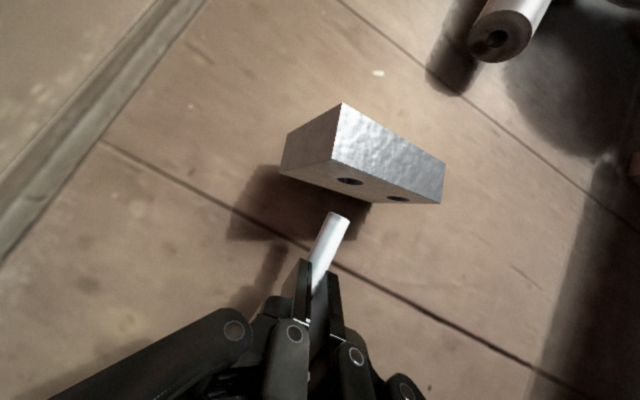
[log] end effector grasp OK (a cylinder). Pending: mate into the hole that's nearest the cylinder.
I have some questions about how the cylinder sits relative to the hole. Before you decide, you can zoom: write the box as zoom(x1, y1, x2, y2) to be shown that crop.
zoom(260, 140, 420, 300)
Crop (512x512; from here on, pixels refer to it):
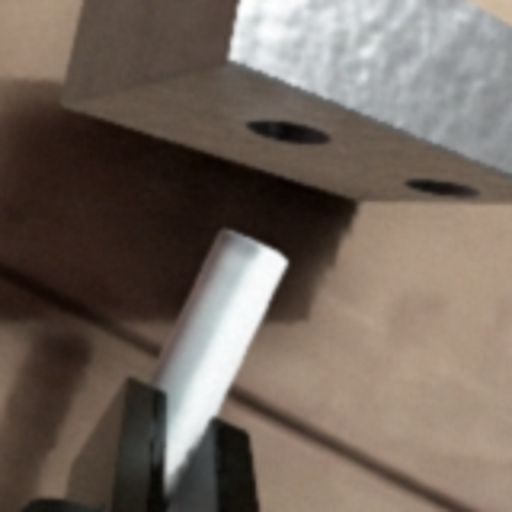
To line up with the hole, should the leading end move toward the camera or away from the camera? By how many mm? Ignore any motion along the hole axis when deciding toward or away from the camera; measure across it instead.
Can't tell exactly from this view: somewhere between 9 mm toward and 1 mm away. I'd look again from closer, or from another side.
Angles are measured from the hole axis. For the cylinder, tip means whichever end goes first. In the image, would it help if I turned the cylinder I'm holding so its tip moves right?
No
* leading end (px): (254, 244)
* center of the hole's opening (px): (288, 133)
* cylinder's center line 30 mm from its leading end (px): (175, 412)
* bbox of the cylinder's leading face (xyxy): [221, 228, 288, 260]
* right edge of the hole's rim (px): (331, 140)
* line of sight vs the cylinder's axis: 85 degrees
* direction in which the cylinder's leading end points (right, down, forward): [0.44, -0.89, 0.11]
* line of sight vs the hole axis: 77 degrees
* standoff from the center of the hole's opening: 18 mm
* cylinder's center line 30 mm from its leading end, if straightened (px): (220, 427)
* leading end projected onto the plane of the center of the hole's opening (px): (274, 136)
